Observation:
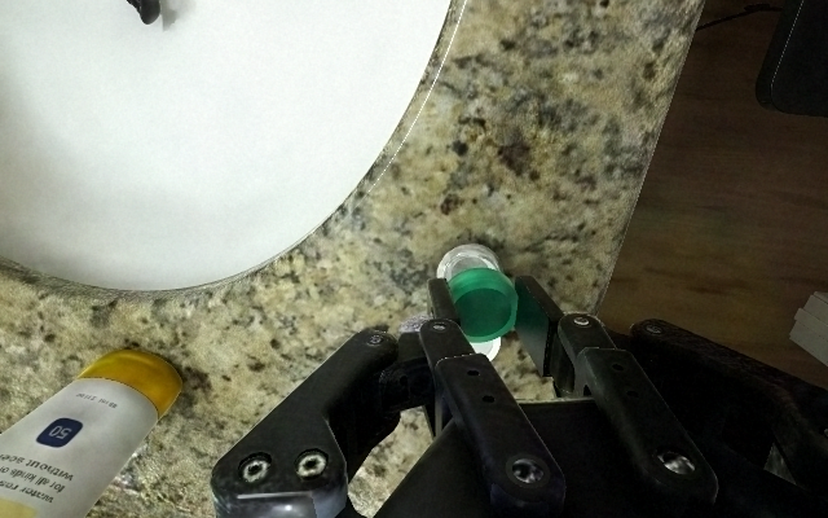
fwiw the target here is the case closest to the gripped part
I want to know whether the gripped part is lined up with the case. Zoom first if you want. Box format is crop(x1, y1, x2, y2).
crop(410, 200, 560, 350)
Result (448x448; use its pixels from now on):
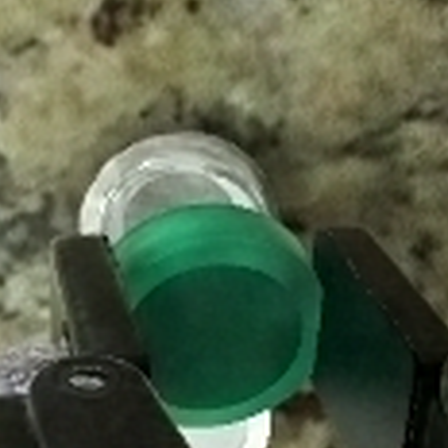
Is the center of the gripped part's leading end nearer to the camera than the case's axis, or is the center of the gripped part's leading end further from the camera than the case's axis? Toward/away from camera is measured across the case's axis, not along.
Nearer
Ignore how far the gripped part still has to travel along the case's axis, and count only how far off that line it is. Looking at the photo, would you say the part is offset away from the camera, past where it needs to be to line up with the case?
No
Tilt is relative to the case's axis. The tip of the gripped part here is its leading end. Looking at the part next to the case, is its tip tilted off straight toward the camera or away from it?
Its tip is tilted off toward the camera.
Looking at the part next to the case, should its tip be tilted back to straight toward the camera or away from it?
Its tip should be tilted back away from the camera.
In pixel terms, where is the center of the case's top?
[183, 242]
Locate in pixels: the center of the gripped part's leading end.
[199, 298]
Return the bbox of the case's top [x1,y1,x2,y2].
[97, 163, 269, 318]
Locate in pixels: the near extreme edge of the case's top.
[166, 164]
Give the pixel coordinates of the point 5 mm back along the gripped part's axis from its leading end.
[206, 321]
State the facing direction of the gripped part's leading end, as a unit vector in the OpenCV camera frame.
[-0.06, -0.50, 0.86]
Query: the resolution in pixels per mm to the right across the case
6.4
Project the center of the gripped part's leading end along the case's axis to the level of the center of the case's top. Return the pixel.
[180, 212]
